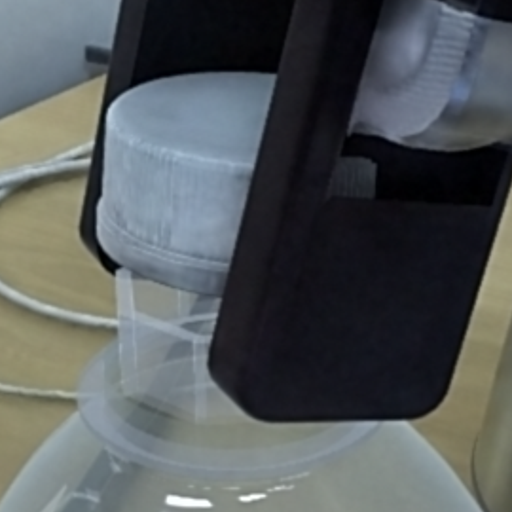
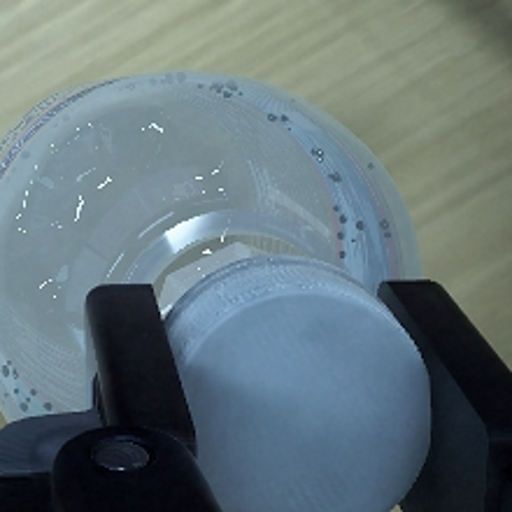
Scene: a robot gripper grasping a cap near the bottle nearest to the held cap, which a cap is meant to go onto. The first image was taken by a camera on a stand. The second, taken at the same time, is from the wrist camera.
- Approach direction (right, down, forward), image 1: [0.01, 0.86, 0.51]
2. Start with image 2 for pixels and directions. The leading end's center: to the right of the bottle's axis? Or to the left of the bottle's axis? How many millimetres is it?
Right, 2 mm
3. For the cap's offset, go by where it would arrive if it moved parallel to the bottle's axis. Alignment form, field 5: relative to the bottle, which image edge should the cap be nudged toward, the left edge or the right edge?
Left edge
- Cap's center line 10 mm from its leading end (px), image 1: (256, 135)
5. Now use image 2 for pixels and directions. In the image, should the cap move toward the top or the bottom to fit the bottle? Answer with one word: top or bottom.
top
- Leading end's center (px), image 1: (250, 238)
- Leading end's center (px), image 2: (276, 385)
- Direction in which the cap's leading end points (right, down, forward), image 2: [-0.01, -0.07, 1.00]
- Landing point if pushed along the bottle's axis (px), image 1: (250, 273)
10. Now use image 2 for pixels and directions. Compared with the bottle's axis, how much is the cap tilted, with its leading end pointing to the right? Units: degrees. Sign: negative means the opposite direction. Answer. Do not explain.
0
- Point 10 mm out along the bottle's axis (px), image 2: (273, 373)
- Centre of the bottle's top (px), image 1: (233, 285)
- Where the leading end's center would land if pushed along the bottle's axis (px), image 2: (269, 378)
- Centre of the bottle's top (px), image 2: (256, 355)
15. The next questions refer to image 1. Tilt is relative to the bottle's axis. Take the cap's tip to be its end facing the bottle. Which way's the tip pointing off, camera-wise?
Toward the camera.
